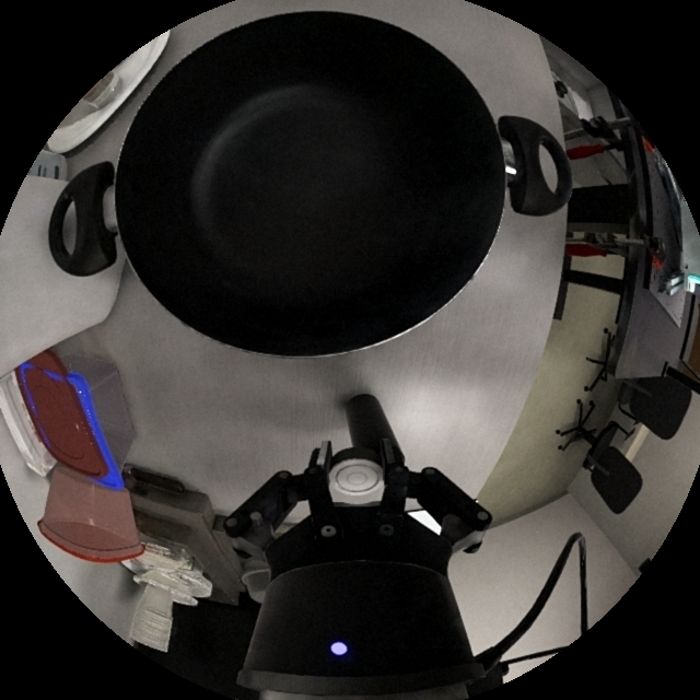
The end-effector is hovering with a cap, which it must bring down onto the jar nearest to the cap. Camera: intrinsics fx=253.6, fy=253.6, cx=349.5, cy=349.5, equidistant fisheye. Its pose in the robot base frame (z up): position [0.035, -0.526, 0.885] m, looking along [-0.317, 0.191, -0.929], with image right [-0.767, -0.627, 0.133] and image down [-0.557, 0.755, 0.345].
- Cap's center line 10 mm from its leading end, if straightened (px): [358, 475]
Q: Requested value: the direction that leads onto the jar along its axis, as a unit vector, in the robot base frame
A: [0.00, 0.00, -1.00]
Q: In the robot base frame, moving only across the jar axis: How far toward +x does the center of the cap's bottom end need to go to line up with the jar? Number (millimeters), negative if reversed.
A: -27
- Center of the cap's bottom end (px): [356, 466]
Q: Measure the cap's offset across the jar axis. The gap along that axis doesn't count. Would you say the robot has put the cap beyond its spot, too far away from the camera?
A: No
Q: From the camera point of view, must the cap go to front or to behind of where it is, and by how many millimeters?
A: To behind, 19 mm
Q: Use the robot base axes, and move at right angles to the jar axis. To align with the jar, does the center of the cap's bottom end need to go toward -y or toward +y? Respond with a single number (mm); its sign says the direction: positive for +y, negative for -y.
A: -4
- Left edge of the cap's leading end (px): [330, 470]
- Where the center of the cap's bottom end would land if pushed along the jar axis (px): [354, 457]
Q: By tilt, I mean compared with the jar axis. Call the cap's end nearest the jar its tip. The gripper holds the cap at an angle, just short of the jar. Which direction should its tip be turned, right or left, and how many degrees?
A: Left, 7 degrees
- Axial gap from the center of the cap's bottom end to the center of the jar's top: 10 mm
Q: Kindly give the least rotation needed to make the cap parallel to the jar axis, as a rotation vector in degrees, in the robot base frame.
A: [5, -5, 0]
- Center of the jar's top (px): [381, 466]
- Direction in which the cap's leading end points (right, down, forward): [-0.01, -0.36, 0.93]
